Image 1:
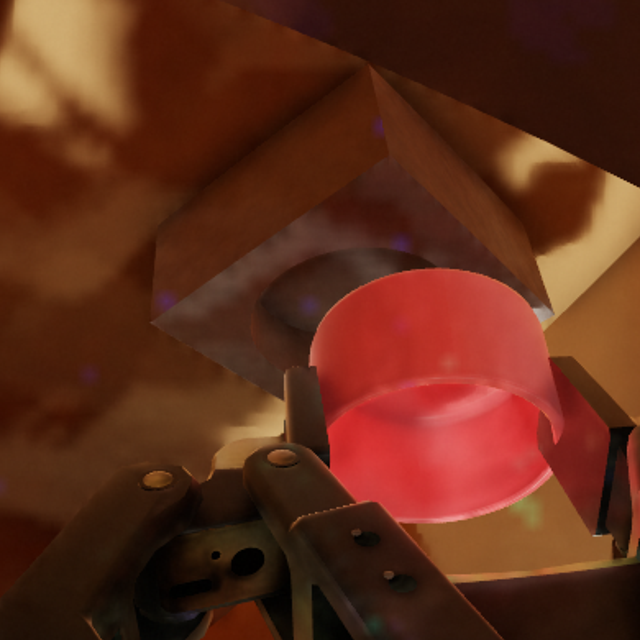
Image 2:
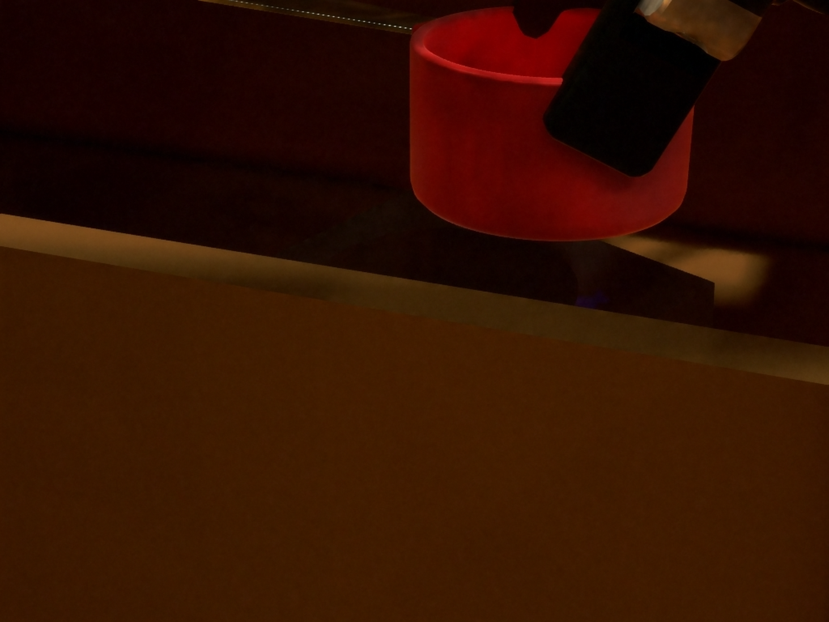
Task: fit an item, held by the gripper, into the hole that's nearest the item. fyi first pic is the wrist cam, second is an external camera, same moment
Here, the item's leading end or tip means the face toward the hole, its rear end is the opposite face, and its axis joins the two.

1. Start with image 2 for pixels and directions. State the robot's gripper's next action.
Tilt the item's rear end 3 degrees left and 6 degrees closer to the camera, pivoting on its leading end. Shift the item 21.1 mm left and 10.3 mm farther from the camera. Then push it straight in.
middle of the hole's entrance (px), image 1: [356, 322]
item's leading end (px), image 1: [426, 345]
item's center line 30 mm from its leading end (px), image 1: [436, 455]
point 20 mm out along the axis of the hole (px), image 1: [364, 384]
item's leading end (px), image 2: [547, 198]
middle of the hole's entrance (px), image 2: [441, 288]
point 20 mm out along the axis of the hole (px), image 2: [438, 199]
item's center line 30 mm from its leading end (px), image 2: [553, 46]
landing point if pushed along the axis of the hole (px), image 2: [547, 310]
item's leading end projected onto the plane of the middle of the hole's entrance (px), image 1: [410, 267]
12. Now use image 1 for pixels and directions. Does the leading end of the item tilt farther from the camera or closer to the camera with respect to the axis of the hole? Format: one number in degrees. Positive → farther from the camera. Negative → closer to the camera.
+4
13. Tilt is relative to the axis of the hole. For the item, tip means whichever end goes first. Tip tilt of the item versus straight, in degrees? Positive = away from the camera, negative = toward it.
+4°
